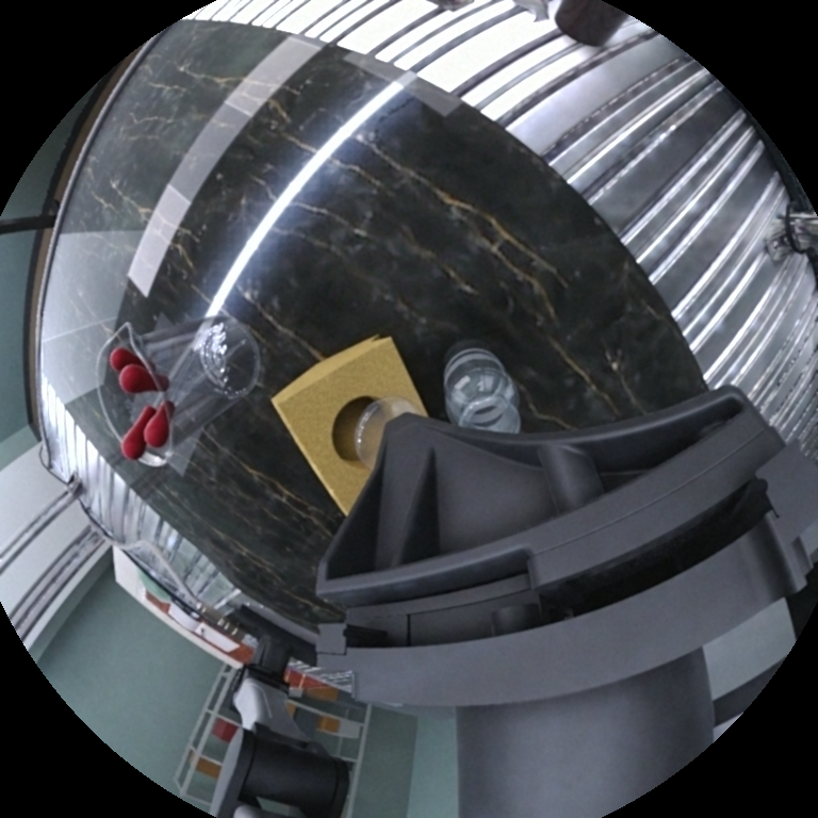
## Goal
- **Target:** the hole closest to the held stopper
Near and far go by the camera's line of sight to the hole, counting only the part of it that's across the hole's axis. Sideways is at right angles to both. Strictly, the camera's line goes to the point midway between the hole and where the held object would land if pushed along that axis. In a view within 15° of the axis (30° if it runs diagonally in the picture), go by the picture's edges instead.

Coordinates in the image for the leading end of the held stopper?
x=388, y=434
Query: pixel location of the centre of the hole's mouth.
x=367, y=432
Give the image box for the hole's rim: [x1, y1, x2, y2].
[331, 395, 400, 468]
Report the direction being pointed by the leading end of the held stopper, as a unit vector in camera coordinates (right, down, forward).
[-0.59, -0.11, 0.80]
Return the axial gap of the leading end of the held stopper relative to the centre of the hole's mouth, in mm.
19.9 mm
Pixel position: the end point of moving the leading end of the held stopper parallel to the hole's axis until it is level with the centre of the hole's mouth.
x=372, y=428
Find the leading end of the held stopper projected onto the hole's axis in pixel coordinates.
x=383, y=439
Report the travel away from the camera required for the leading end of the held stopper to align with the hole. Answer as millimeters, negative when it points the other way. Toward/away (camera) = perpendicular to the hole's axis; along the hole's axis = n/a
-1.8
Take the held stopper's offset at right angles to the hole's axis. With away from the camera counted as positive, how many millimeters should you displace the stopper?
-1.8 mm
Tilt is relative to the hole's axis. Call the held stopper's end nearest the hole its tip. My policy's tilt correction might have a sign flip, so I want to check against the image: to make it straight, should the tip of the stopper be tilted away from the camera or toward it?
The tip should be tilted away from the camera.
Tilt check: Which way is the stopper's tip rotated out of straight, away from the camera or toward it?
The tip is rotated 6.3° toward the camera.
